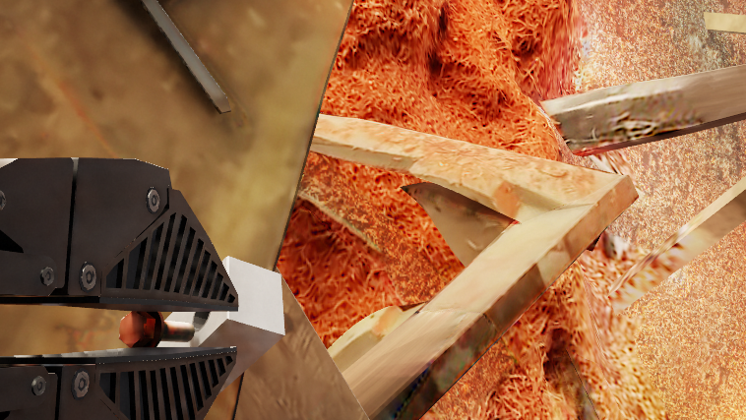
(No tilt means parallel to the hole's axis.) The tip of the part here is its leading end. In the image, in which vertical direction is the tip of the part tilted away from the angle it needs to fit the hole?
Up
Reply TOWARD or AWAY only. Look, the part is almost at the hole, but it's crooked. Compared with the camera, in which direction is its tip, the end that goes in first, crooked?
AWAY
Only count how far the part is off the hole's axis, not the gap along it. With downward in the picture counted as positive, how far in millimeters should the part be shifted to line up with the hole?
-6.2 mm
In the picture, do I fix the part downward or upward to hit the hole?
Fix it upward in the picture.
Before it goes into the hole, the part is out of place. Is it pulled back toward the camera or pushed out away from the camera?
Pulled back
